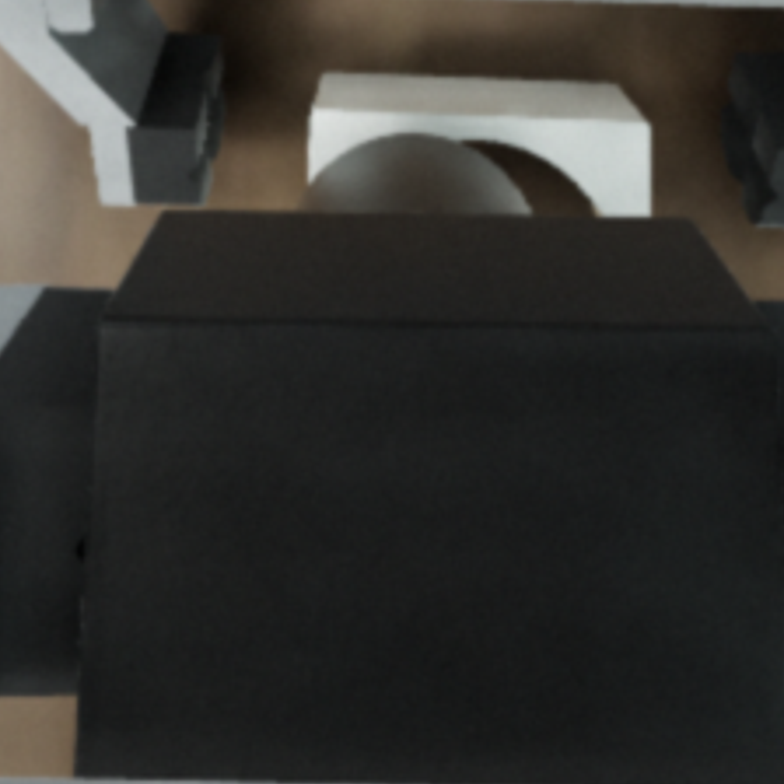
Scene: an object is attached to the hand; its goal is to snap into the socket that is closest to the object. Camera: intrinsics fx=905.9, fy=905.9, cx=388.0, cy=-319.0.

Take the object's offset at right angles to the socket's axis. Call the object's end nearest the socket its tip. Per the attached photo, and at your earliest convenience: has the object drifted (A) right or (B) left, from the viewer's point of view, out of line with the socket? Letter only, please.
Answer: B
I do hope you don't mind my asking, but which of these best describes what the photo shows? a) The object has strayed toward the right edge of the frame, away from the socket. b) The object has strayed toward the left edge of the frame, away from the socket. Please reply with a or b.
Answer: b
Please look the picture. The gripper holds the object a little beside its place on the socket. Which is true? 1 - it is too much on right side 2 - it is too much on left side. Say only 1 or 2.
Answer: 2
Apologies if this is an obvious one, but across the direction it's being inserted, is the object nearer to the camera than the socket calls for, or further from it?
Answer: nearer
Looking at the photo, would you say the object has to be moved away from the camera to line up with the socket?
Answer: Yes
